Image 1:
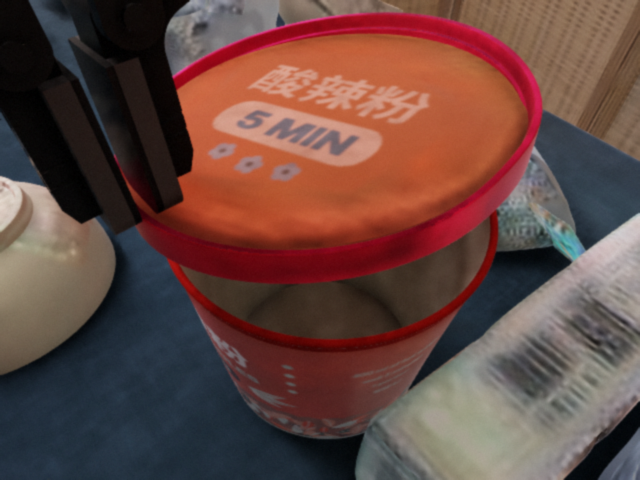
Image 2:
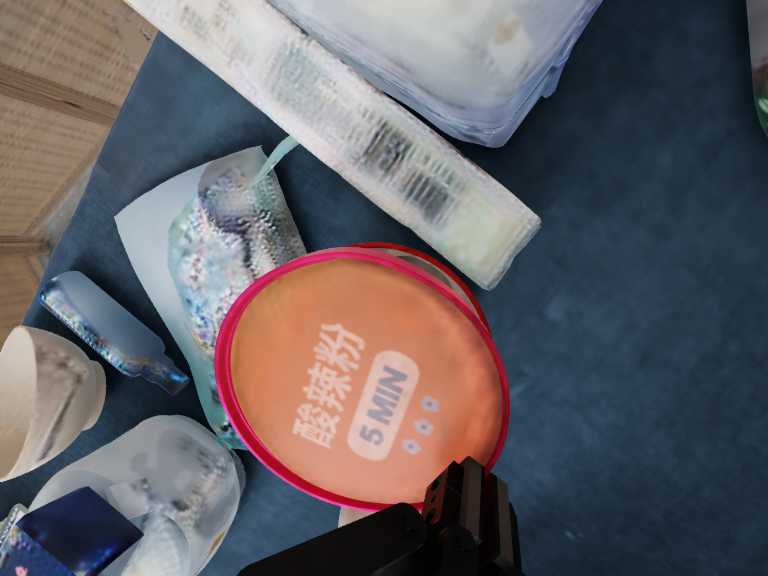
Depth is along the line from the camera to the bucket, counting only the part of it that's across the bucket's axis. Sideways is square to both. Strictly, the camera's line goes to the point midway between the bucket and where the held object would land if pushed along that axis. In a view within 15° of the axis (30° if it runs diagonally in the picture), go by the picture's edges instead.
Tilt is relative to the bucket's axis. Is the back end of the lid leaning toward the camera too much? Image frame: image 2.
No
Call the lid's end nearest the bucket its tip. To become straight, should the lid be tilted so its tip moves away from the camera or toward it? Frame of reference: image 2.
It should be tilted so its tip moves away from the camera.
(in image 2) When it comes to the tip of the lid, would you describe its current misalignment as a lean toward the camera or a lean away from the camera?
Toward
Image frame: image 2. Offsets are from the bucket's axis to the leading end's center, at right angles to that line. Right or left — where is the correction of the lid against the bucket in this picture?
Right
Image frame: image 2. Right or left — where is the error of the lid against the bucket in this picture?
Left
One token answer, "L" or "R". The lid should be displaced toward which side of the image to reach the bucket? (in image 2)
R
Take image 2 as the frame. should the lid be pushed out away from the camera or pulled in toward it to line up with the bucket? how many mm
pulled in toward the camera, 4.8 mm
